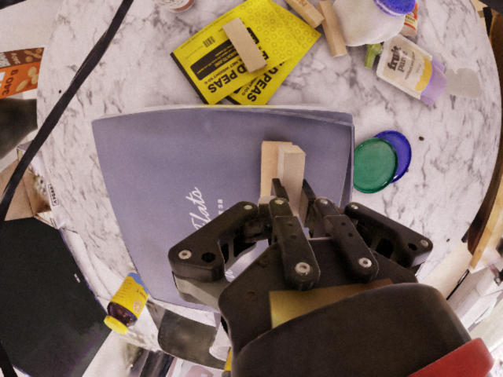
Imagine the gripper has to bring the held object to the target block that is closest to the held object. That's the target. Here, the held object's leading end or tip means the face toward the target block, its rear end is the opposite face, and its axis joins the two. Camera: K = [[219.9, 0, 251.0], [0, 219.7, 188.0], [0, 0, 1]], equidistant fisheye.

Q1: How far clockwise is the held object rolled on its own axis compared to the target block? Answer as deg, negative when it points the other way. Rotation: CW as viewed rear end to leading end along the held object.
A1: 1
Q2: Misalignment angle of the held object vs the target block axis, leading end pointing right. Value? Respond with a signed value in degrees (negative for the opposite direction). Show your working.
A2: Leading end at (284, 189)
20 mm back along its center line: (289, 200)
If it were straight, that would be at (285, 201)
The difference has a component of 3.8 px right
At about 1.34 px/mm, that's 3.8 / 1.34 = 2.8 mm
Its rear end leans asin(2.8 / 20) = 8° that way, so its leading end points left
Answer: -8
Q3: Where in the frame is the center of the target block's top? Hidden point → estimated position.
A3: (275, 187)
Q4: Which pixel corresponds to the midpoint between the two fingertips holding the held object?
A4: (287, 190)
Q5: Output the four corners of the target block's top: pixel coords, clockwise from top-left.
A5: (261, 144), (293, 146), (286, 224), (259, 222)
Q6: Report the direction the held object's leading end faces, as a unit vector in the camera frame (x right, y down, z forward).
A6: [-0.03, -0.39, 0.92]
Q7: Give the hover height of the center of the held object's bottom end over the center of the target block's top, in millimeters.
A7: 9.0
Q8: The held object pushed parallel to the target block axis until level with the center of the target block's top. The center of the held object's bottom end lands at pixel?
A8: (284, 185)
